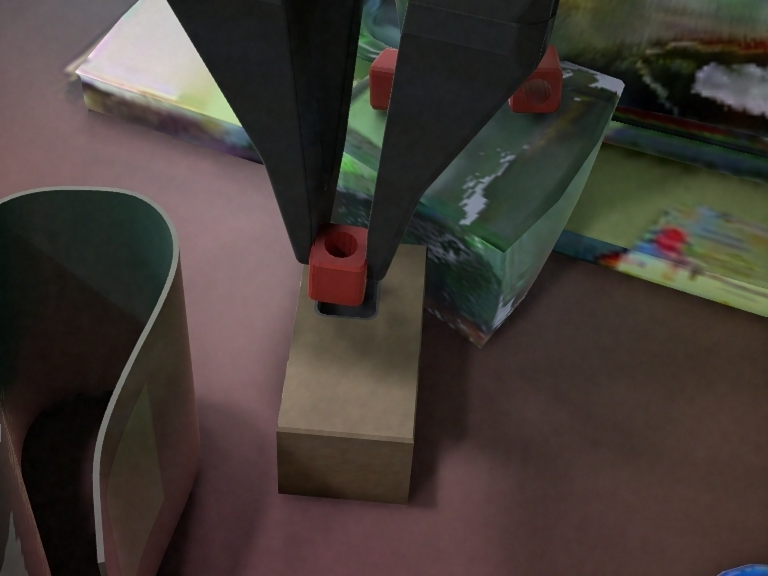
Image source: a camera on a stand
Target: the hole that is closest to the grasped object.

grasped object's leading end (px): [338, 283]
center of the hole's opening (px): [348, 294]
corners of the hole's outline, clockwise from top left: [322, 270], [379, 275], [374, 318], [316, 313]
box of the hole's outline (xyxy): [316, 270, 379, 318]
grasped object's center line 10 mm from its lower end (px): [340, 251]
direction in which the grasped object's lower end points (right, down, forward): [-0.08, 0.60, 0.79]
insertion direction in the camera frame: [-0.04, 0.67, 0.74]
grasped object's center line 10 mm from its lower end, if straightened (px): [339, 247]
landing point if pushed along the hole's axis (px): [337, 299]

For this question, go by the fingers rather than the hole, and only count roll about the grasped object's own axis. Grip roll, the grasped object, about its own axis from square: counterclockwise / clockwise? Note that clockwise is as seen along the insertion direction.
counterclockwise

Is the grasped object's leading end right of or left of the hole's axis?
left

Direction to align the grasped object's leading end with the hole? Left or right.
right

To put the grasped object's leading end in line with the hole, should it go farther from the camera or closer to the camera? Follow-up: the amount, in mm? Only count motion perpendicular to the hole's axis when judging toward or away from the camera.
2 mm farther

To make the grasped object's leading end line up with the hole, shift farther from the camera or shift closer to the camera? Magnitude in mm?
2 mm farther

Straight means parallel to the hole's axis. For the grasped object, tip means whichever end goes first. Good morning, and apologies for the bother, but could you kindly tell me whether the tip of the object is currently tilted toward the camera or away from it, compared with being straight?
Away

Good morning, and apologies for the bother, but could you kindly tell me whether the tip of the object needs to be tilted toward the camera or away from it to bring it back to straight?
Toward

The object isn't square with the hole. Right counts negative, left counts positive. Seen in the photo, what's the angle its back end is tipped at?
-2°

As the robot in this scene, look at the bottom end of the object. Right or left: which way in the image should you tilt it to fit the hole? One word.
right

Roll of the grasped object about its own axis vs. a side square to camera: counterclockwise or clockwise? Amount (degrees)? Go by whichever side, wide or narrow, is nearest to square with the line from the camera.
5° clockwise
